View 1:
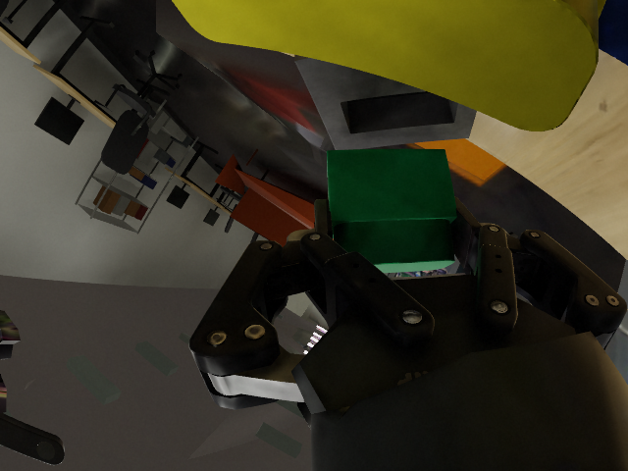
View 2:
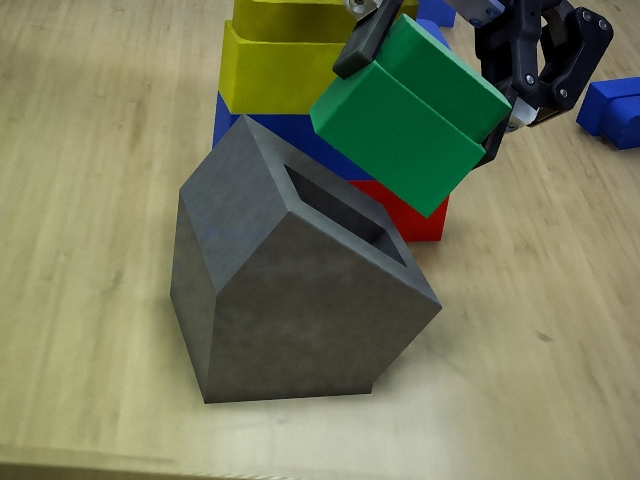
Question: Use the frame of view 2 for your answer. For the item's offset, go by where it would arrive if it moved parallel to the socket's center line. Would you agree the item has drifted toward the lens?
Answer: Yes
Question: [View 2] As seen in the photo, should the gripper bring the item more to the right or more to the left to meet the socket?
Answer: It should bring it more to the right.
